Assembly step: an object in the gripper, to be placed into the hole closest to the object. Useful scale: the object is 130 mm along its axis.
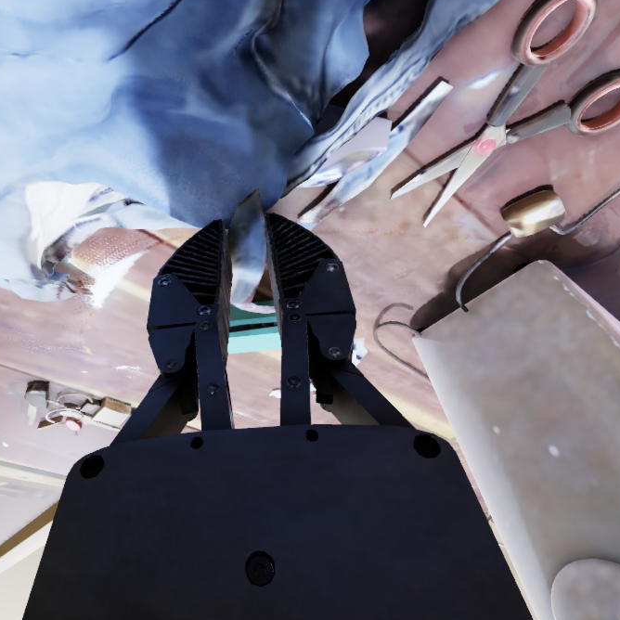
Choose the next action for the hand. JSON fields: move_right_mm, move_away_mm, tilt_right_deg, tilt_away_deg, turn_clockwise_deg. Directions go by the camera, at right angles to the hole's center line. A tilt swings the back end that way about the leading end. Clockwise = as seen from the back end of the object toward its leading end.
{"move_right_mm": -15.6, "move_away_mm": -6.1, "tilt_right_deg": -1, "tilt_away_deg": 2, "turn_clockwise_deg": 0}
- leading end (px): (269, 312)
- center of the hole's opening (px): (250, 326)
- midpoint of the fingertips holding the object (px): (247, 239)
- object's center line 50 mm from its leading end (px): (264, 279)
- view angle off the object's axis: 23°
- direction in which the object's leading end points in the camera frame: [0.15, 0.47, 0.87]
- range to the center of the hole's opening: 28.5 cm
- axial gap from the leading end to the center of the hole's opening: 1 mm
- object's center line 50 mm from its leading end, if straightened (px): (262, 277)
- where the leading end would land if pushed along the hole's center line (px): (269, 313)
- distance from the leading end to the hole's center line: 17 mm
